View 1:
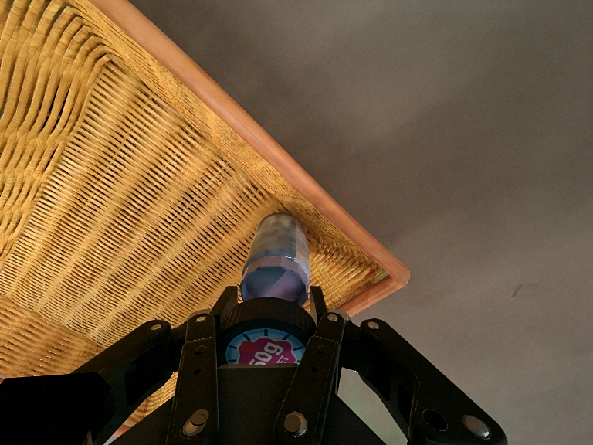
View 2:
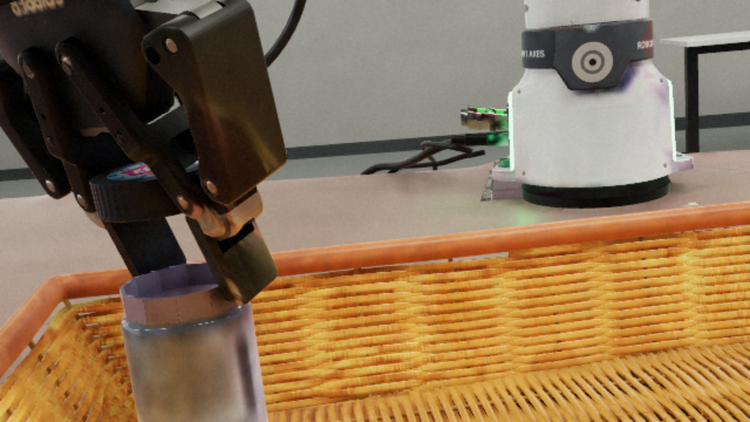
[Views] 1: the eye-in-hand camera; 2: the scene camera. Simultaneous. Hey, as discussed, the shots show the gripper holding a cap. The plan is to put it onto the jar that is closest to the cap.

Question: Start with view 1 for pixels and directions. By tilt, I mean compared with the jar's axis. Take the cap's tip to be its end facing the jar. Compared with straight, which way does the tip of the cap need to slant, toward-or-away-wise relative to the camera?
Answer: Toward the camera
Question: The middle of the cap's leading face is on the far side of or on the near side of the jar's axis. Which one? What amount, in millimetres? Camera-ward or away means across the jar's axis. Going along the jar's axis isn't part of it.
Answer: Far side, 0.5 mm
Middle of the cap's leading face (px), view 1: (269, 334)
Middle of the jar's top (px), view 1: (274, 292)
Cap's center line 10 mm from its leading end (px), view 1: (267, 351)
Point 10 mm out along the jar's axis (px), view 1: (272, 304)
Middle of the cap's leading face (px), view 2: (170, 201)
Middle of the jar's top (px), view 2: (181, 278)
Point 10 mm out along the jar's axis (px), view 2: (177, 253)
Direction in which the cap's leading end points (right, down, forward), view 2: [0.15, 0.96, 0.24]
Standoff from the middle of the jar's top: 29.6 mm
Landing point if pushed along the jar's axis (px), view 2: (182, 278)
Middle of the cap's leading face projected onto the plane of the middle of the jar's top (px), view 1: (274, 293)
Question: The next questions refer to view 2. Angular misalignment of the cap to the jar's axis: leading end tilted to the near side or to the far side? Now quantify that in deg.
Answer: Far side, 1.1°
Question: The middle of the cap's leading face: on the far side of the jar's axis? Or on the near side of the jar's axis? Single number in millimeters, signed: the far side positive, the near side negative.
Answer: 0.6
